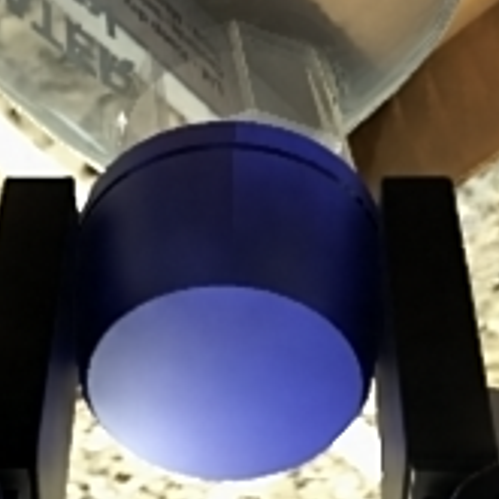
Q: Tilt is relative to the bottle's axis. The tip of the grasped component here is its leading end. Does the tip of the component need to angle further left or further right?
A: Further left

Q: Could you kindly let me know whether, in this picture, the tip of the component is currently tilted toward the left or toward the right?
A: The tip is tilted toward the right.

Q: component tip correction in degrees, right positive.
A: -7.5

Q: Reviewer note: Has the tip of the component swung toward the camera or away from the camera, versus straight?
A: The tip has swung 2.3° away from the camera.

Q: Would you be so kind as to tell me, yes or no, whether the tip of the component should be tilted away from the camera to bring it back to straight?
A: No

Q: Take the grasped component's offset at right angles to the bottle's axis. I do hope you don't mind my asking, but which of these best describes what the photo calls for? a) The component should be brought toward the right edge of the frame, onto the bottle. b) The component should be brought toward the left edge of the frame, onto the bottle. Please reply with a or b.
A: a
